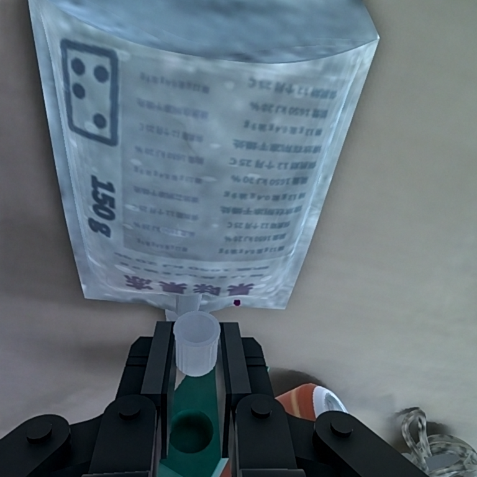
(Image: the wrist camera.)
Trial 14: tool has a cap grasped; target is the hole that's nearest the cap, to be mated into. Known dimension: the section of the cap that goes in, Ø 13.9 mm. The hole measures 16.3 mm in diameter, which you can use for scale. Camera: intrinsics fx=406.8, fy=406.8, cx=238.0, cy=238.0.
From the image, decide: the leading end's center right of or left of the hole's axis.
left
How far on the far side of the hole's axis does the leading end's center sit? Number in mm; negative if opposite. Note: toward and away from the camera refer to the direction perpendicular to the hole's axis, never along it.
10.8
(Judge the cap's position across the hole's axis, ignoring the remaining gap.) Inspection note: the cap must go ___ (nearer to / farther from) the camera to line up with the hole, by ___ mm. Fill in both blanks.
Nearer to, 10.8 mm
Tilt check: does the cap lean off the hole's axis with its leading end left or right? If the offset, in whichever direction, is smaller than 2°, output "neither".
right
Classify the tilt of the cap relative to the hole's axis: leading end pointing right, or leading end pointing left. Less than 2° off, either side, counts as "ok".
right
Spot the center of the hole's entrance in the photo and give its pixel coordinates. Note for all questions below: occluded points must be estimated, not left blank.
[190, 430]
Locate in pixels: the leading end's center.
[195, 361]
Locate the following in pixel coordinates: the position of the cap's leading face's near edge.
[193, 379]
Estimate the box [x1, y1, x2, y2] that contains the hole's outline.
[167, 409, 213, 453]
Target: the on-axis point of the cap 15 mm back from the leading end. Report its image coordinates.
[196, 332]
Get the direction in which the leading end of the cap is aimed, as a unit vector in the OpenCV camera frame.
[-0.08, 0.80, 0.59]
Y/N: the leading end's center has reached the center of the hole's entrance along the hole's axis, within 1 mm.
no
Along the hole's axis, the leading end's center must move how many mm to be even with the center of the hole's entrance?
24.4 mm
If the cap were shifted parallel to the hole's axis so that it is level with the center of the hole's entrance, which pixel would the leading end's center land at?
[190, 402]
